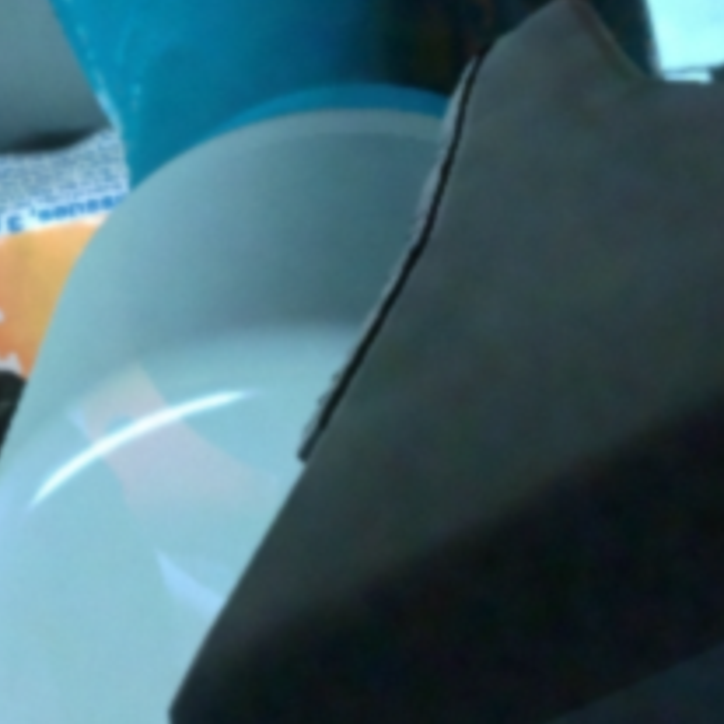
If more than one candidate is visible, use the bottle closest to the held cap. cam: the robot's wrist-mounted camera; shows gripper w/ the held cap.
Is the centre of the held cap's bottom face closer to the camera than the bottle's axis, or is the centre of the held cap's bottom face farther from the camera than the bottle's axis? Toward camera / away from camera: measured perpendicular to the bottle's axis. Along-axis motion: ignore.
farther
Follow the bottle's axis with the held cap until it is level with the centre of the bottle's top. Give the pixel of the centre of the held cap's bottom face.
[357, 341]
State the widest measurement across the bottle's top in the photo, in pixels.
478
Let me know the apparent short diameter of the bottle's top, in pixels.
403
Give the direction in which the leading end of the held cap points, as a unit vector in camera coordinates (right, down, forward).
[0.12, -0.37, 0.92]
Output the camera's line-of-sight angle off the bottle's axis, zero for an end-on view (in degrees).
32
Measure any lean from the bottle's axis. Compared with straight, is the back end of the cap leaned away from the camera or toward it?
Toward the camera
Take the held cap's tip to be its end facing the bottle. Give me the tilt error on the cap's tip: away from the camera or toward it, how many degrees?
Away from the camera, 6°
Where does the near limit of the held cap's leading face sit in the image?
[346, 100]
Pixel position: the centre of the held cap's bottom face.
[360, 394]
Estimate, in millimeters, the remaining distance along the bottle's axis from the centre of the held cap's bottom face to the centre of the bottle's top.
5.0 mm
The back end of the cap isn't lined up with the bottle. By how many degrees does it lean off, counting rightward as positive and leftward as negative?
-4°
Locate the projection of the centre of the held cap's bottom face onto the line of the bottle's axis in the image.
[363, 357]
